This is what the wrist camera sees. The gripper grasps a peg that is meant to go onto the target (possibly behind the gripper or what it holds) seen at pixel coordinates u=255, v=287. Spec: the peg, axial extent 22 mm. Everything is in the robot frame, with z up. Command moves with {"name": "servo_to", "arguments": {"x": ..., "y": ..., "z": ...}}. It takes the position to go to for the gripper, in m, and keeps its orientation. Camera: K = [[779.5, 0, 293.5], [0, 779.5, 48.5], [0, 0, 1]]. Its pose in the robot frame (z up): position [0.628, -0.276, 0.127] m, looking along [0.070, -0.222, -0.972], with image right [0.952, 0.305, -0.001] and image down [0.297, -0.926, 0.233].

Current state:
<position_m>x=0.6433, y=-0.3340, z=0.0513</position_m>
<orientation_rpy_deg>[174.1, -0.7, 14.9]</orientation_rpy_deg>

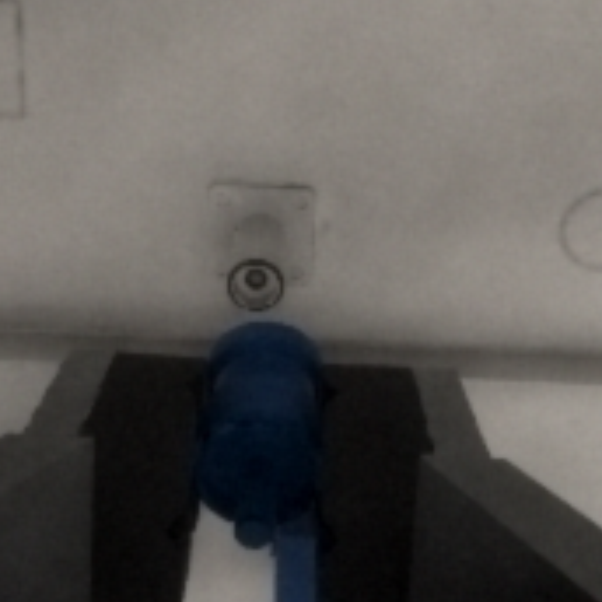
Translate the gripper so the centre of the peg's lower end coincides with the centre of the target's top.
{"name": "servo_to", "arguments": {"x": 0.6417, "y": -0.3366, "z": 0.0287}}
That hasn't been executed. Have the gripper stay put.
{"name": "servo_to", "arguments": {"x": 0.6433, "y": -0.3340, "z": 0.0513}}
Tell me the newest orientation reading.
[174.1, -0.7, 14.9]
